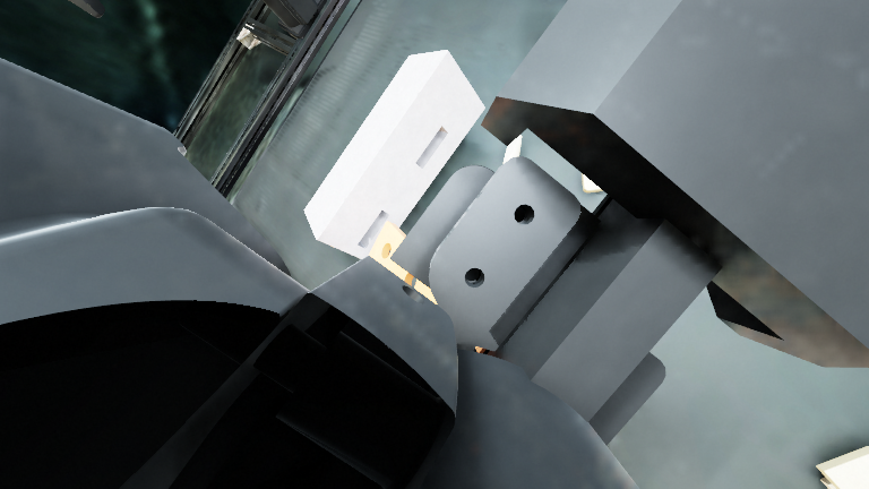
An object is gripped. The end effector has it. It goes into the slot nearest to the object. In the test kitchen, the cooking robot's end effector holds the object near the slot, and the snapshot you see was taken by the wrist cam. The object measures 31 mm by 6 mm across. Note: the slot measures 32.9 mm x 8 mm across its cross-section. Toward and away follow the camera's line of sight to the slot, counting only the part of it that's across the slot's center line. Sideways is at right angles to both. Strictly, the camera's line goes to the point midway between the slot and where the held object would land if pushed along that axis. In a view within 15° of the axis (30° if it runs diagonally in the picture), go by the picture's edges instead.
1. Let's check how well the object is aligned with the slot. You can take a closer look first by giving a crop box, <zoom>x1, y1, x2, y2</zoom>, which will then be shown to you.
<zoom>310, 190, 470, 350</zoom>
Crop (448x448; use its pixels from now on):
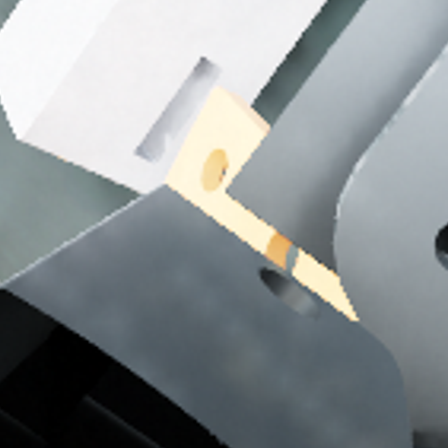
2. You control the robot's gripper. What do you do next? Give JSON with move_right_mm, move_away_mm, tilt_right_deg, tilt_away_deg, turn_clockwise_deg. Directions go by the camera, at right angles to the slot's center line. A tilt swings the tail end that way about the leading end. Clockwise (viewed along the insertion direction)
{"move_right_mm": 0.3, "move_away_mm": -0.3, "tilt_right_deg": 1, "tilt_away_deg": 0, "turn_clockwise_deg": 8}
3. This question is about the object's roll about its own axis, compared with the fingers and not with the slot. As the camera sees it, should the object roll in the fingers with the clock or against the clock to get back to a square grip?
with the clock
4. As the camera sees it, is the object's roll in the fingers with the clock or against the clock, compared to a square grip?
against the clock
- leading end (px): (198, 136)
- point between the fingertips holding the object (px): (341, 341)
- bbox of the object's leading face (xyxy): [162, 84, 234, 187]
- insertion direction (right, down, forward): [-0.51, -0.46, 0.73]
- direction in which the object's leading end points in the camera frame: [-0.50, -0.46, 0.73]
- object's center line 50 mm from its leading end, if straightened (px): (285, 242)
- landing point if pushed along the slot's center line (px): (178, 112)
